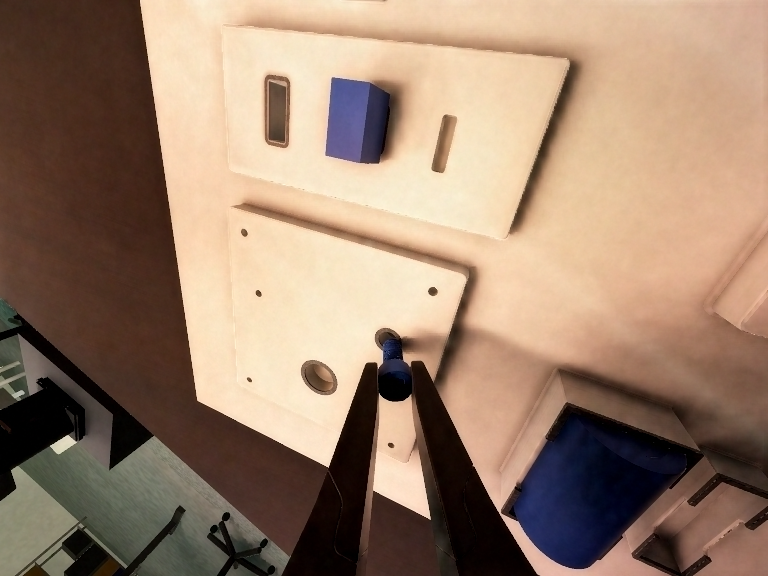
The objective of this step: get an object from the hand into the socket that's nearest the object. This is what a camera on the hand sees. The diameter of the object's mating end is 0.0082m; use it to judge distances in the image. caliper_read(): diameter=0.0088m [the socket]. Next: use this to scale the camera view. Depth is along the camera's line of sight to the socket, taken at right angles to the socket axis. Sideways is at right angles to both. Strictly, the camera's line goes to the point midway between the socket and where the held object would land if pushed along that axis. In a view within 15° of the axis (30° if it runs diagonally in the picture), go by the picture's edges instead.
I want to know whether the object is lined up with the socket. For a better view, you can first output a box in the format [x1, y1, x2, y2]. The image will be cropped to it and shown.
[340, 330, 440, 430]
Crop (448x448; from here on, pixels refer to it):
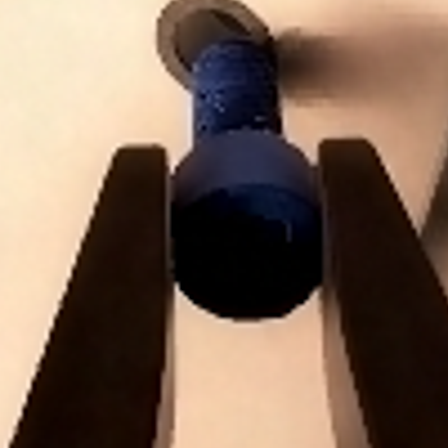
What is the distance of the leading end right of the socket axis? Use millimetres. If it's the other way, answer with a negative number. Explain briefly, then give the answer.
Leading end at (233, 75), socket at (214, 48)
Gap along the axis ≈ 2.1 mm
Pushed straight in, it lands at (240, 64)
Its miss has a component of 30.6 px right
Scale that way ≈ 10.3 px/mm
Offset = 30.6 / 10.3 = 3.0 mm
Answer: 3.0
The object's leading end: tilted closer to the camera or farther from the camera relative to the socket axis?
Farther
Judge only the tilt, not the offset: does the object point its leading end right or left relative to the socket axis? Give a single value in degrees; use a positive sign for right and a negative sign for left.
-17
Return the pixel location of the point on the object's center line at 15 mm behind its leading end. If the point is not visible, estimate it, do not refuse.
(242, 163)
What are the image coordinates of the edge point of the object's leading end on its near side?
(252, 40)
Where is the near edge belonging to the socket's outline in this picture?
(234, 16)
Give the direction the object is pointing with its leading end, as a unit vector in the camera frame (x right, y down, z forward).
[-0.02, -0.31, 0.95]
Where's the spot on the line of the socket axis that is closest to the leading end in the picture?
(207, 59)
